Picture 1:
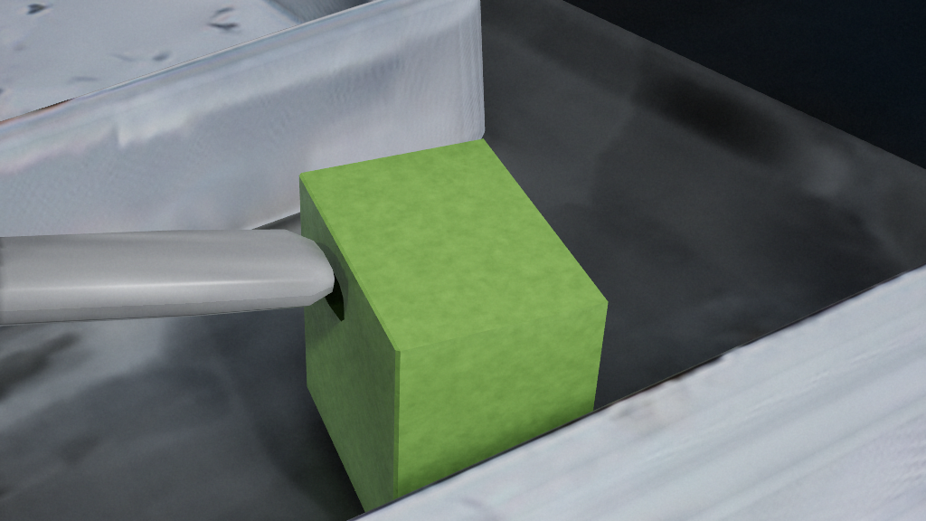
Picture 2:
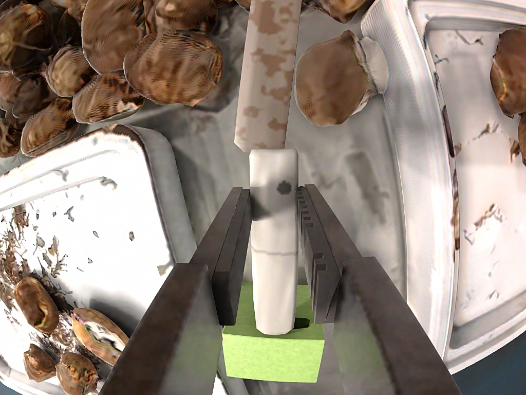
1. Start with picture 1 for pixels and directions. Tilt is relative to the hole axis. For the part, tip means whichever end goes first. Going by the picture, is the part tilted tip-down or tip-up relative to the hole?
tip-down
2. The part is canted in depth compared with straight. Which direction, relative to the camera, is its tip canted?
Away from the camera
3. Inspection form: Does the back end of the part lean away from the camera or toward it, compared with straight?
The back end leans 7° toward the camera.
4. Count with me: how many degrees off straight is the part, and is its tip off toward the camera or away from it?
7 degrees, away from the camera.
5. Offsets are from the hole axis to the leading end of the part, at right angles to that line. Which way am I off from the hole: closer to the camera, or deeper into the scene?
Closer to the camera.
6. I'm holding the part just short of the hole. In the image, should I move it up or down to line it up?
down
